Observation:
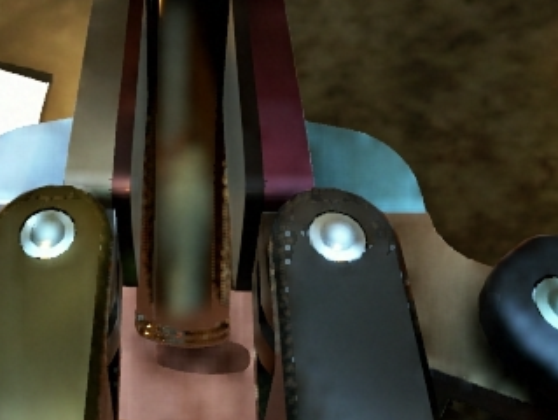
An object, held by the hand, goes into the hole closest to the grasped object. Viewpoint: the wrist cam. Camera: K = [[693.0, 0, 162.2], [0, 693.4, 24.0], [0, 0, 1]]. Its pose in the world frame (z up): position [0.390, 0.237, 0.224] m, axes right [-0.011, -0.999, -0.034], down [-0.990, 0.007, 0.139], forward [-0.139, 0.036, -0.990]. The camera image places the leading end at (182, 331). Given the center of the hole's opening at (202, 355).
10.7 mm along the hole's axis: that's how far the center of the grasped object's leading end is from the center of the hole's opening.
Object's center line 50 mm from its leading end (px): (184, 188)
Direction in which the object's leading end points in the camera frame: [0.01, 0.79, 0.61]
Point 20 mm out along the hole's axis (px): (202, 294)
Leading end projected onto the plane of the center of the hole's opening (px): (182, 363)
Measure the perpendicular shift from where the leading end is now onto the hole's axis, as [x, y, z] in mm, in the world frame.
[0.8, -4.5, -2.2]
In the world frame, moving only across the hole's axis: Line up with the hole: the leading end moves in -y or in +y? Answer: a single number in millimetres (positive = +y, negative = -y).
-4.5
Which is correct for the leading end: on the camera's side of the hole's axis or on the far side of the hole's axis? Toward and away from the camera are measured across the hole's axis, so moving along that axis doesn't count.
Camera's side
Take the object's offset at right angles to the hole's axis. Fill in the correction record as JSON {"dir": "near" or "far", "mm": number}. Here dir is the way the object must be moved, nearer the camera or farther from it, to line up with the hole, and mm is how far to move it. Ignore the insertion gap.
{"dir": "far", "mm": 2.3}
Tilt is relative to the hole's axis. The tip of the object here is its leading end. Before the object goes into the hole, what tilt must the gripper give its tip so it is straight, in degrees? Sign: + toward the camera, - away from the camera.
+10.7°
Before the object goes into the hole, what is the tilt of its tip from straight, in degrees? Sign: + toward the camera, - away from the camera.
-10.7°
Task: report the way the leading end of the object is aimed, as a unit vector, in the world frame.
[-0.87, 0.02, -0.50]
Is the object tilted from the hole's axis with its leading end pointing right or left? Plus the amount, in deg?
Left, 1.1°
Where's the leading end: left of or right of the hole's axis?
Left
